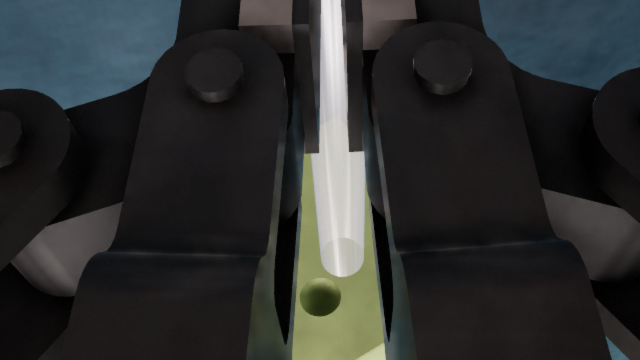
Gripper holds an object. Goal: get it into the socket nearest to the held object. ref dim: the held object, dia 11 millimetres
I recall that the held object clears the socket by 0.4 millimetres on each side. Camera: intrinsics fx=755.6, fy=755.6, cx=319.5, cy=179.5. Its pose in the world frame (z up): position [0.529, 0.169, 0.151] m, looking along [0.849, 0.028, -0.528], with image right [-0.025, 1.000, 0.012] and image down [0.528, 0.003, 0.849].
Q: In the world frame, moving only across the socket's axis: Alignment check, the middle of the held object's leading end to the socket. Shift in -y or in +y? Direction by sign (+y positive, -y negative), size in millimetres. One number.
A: -8.3
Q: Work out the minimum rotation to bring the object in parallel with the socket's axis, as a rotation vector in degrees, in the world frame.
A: [0, 0, 3]
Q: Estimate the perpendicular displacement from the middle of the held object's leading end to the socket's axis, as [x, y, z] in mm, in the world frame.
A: [1.0, -8.3, -0.7]
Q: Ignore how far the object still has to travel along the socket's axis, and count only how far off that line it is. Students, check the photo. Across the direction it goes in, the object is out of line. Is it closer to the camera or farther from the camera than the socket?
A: Closer
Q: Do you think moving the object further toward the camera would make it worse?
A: Yes
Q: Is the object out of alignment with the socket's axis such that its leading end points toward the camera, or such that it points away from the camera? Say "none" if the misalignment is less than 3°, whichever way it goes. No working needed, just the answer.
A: none
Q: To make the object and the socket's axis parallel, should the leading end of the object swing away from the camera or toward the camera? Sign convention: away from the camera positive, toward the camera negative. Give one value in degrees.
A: -1
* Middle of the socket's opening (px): (320, 296)
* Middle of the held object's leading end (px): (342, 256)
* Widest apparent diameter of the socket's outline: 41 px
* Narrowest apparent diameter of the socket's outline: 38 px
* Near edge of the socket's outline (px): (324, 316)
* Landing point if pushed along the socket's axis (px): (349, 297)
